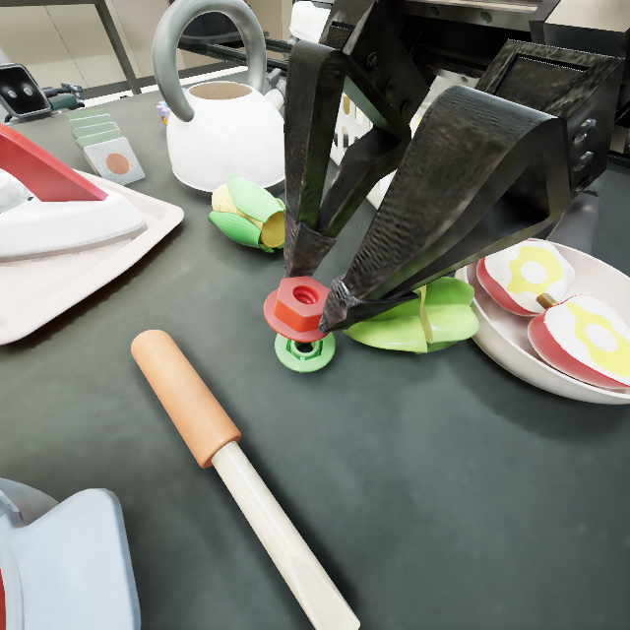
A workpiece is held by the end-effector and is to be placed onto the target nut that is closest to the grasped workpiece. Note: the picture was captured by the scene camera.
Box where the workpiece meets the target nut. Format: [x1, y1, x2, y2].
[230, 250, 360, 380]
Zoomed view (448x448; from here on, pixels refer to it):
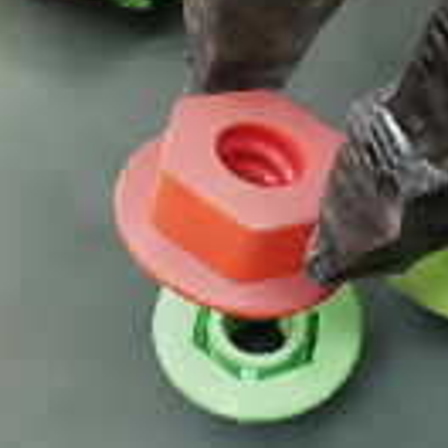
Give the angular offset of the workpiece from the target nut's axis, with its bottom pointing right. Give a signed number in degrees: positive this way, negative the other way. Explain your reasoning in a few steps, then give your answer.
Bottom at (238, 220)
10 mm back along its center line: (256, 169)
If it were straight, that would be at (238, 176)
The difference has a component of 18.0 px right
At about 7.66 px/mm, that's 18.0 / 7.66 = 2.3 mm
Its top leans asin(2.3 / 10) = 13° that way, so its bottom points left
=> -13
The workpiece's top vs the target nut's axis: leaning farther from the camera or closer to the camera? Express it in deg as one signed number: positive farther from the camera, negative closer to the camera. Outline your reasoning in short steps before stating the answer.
Bottom at (238, 220)
10 mm back along its center line: (256, 169)
If it were straight, that would be at (238, 176)
The difference has a component of 8.6 px farther from the camera
At about 6.02 px/mm, that's 8.6 / 6.02 = 1.4 mm
Its top leans asin(1.4 / 10) = 8° that way, so its bottom points closer to the camera
=> 8
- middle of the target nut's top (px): (258, 317)
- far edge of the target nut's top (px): (259, 230)
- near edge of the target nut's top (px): (258, 418)
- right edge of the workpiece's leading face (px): (355, 240)
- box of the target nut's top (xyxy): [154, 231, 362, 417]
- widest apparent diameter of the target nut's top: 209 px
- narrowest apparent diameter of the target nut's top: 185 px
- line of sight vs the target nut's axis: 28°
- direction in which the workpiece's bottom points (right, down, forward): [-0.28, 0.66, 0.70]
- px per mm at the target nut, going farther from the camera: 5.4
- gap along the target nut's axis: 26.3 mm
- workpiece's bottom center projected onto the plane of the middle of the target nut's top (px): (239, 311)
